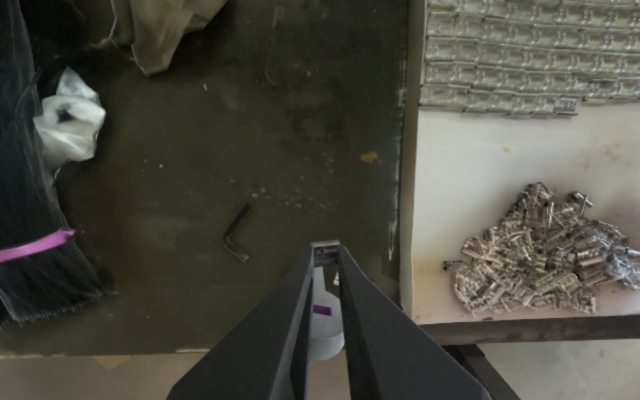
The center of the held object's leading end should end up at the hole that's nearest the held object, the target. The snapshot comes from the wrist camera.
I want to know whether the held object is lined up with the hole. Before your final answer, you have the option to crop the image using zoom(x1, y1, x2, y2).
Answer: zoom(270, 230, 390, 350)
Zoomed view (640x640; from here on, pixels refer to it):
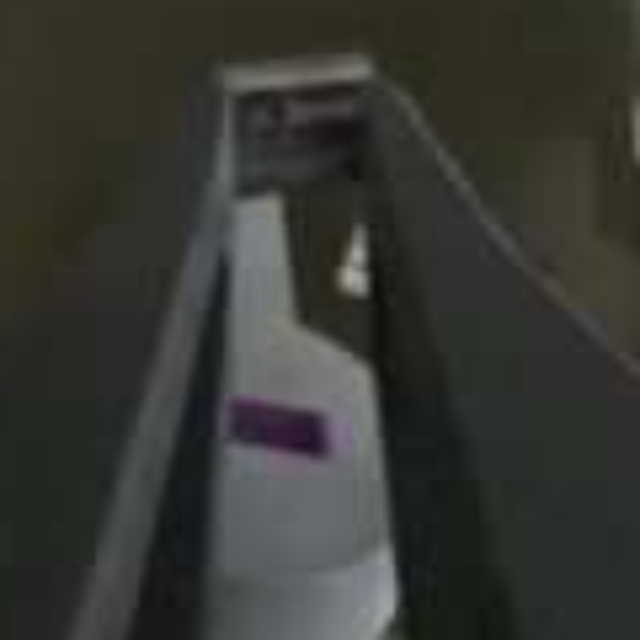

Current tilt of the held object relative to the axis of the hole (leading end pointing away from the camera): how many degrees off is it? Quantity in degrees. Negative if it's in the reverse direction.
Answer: 4.1

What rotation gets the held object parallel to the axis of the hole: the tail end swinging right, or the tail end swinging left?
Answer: Right

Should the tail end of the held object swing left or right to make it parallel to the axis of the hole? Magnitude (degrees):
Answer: Right, 13.5 degrees

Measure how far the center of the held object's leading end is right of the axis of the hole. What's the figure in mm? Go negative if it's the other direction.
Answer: 0

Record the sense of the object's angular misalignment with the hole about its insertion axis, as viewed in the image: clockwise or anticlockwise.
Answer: anticlockwise

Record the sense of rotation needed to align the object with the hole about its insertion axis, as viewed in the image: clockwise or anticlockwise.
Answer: clockwise

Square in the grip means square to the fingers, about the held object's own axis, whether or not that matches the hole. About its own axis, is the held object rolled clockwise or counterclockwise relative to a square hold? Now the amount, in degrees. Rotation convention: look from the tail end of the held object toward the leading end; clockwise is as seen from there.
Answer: Counterclockwise, 11.2 degrees

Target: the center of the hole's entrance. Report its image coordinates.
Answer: (243, 420)

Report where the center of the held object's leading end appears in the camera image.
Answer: (297, 185)

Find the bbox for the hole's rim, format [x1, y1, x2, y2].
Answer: [160, 385, 325, 457]

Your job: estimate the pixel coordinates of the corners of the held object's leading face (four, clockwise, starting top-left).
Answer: (221, 184), (364, 167), (374, 186), (226, 205)

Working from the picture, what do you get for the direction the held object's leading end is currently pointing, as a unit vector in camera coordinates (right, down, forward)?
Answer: [0.04, 0.98, 0.22]

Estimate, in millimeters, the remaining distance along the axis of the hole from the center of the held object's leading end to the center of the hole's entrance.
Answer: 28 mm

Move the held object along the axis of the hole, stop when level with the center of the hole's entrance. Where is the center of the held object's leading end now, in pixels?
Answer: (242, 423)

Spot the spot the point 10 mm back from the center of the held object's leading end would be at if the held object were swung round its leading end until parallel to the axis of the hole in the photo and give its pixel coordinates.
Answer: (318, 96)
